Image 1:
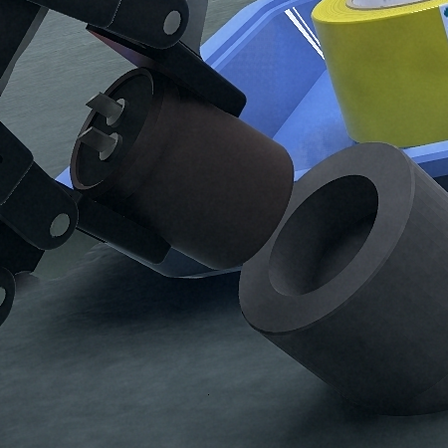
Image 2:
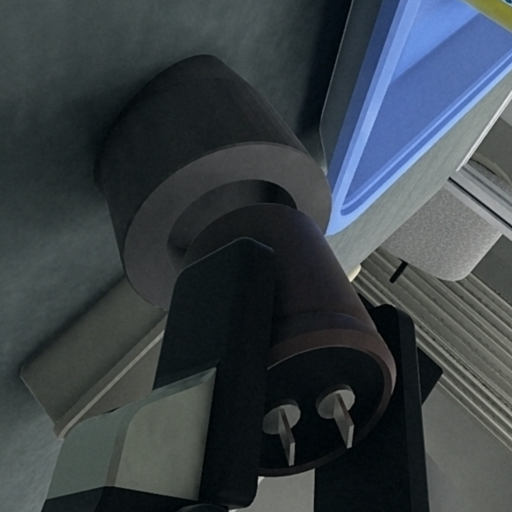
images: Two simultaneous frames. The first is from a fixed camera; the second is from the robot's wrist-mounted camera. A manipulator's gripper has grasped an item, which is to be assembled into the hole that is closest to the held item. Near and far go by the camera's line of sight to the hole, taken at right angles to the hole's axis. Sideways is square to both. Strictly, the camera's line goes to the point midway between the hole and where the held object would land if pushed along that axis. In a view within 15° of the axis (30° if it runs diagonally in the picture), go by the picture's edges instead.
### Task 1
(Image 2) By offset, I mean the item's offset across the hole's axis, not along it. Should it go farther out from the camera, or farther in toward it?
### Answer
Farther out from the camera, 7 mm.
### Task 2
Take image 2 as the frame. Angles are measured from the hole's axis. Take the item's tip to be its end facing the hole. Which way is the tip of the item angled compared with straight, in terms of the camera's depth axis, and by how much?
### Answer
Away from the camera, 7°
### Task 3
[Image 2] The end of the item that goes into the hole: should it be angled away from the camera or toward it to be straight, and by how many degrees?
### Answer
Toward the camera, 7°
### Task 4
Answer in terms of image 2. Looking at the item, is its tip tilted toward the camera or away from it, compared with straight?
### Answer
away
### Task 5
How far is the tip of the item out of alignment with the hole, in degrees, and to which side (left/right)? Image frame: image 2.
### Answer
4 degrees, right
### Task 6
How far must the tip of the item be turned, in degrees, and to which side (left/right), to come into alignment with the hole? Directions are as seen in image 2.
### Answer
4 degrees, left
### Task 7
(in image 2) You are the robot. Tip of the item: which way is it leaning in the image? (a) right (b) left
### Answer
a
